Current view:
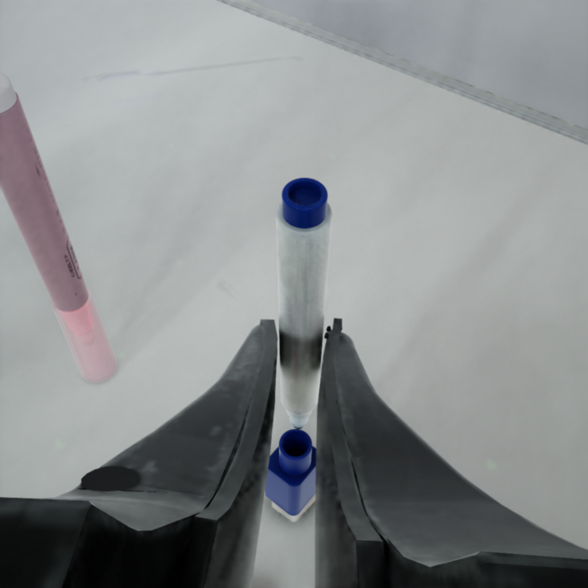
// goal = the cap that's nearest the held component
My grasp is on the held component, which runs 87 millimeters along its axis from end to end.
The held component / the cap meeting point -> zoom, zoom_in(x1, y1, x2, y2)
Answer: zoom_in(270, 360, 380, 470)
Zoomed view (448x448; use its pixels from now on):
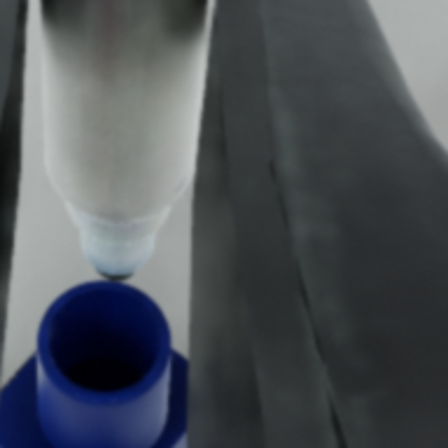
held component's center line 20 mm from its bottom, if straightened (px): (122, 108)
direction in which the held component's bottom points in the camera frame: [-0.01, 0.60, 0.80]
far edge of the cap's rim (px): (106, 288)
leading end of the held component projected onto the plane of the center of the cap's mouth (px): (115, 298)
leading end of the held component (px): (116, 266)
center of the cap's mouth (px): (104, 339)
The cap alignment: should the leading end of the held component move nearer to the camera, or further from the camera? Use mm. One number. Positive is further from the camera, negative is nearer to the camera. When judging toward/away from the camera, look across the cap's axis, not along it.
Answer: -3
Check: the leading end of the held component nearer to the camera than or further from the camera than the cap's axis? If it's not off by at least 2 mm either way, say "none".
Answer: further
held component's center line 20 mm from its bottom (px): (120, 120)
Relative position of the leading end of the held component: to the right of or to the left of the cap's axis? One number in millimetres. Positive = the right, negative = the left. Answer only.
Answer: 1
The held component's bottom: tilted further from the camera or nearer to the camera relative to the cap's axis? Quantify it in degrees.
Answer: further, 2 degrees
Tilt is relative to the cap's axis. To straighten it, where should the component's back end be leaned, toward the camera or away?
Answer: It should be leaned away from the camera.
